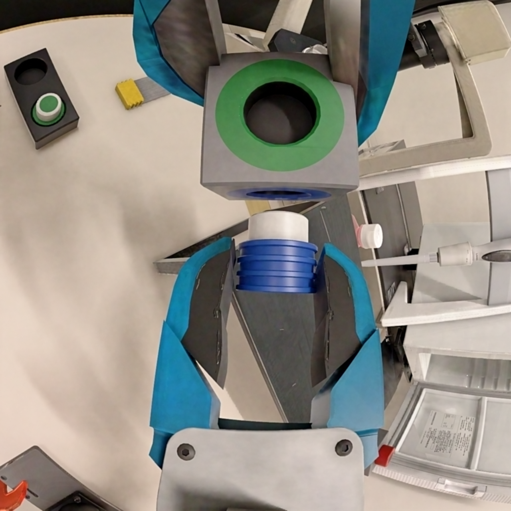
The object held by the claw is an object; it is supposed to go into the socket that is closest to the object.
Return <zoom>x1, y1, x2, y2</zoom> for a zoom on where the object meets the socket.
<zoom>190, 180, 370, 360</zoom>
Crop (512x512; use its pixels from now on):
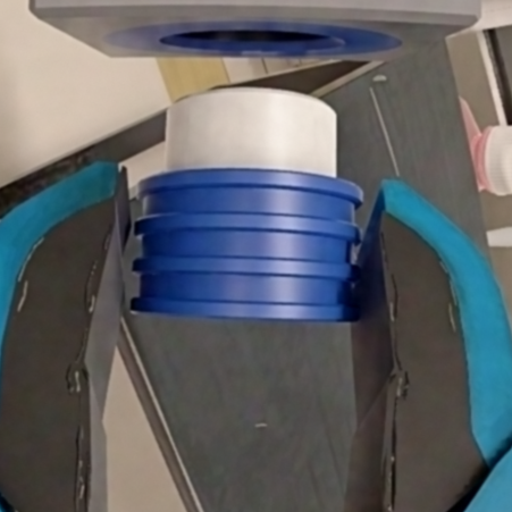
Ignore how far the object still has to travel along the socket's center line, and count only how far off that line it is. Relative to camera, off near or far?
Near
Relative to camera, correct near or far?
Far
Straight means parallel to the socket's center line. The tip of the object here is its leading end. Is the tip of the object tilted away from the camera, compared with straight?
Yes
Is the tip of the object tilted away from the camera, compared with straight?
Yes
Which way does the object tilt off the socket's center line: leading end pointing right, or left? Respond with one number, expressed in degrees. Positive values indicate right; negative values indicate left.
1
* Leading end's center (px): (251, 110)
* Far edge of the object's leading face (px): (251, 130)
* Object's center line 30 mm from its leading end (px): (246, 269)
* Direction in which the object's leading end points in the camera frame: [0.04, -0.99, 0.12]
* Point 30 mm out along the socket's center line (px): (250, 195)
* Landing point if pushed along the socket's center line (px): (252, 40)
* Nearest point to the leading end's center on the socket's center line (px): (251, 111)
